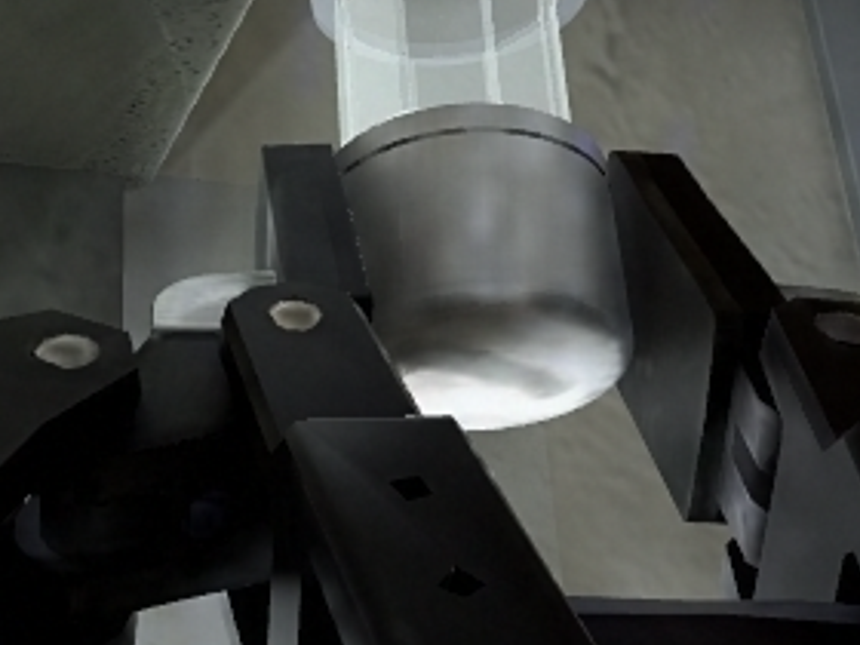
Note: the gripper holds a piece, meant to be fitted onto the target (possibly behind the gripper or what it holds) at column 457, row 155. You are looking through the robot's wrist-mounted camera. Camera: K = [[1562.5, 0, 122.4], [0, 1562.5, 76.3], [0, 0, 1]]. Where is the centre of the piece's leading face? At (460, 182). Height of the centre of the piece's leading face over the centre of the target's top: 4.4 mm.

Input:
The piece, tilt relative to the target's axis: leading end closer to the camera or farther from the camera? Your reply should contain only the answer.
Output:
Farther

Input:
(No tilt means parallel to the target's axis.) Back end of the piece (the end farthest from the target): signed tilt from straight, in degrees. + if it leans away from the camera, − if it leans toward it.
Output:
-7.2°

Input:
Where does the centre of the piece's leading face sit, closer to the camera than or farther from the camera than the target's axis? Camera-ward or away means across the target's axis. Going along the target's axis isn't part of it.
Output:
Closer

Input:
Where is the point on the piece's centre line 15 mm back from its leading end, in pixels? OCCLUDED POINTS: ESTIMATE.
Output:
(472, 306)

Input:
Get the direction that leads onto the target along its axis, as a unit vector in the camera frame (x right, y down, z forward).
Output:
[0.01, -0.88, 0.47]

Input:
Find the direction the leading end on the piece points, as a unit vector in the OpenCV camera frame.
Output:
[0.04, -0.82, 0.58]

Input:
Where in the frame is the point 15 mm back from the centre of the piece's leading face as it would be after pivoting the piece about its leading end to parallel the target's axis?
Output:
(473, 314)

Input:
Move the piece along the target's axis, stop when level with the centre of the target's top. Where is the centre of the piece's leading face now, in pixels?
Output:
(456, 146)
